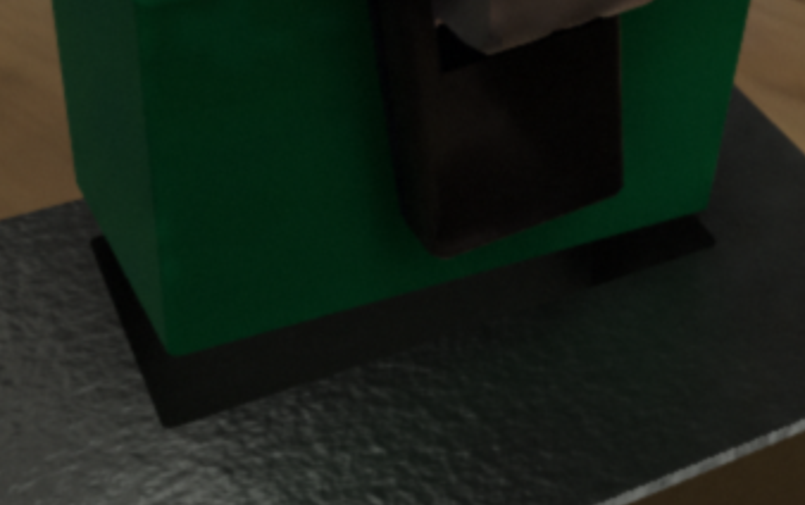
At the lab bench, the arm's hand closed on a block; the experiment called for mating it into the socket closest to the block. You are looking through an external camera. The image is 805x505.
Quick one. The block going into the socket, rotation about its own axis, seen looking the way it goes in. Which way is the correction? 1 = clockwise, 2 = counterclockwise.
1
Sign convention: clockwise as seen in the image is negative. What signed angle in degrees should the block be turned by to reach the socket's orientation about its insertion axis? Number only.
-3.6
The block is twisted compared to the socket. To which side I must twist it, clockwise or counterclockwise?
Clockwise
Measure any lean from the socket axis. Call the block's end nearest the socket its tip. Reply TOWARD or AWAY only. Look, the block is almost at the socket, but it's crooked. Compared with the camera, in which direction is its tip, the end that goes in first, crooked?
TOWARD
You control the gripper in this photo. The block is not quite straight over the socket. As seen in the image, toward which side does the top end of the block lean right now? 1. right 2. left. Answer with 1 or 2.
1
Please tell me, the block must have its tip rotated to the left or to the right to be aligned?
To the right.
